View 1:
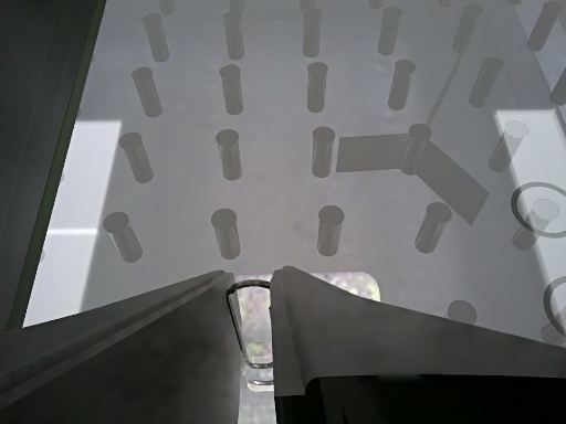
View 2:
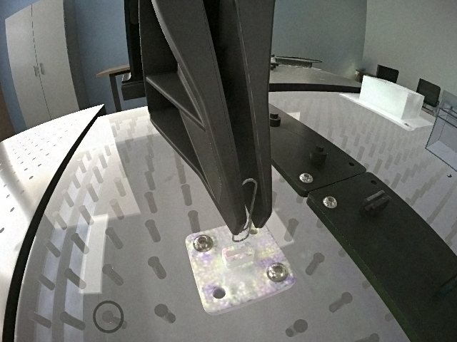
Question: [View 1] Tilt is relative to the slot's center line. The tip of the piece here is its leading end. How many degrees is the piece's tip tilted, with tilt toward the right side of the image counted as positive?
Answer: 2°

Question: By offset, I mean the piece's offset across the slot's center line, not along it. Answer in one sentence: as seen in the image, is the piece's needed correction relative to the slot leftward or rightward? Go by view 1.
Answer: Its needed correction is rightward.

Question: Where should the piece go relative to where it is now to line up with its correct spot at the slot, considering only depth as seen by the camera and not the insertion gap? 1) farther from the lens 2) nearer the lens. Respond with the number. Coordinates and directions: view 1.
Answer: 1

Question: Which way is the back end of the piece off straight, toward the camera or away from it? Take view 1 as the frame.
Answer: Away from the camera, by 4°.

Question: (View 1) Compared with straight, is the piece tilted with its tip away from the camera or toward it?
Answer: It's tilted with its tip toward the camera.
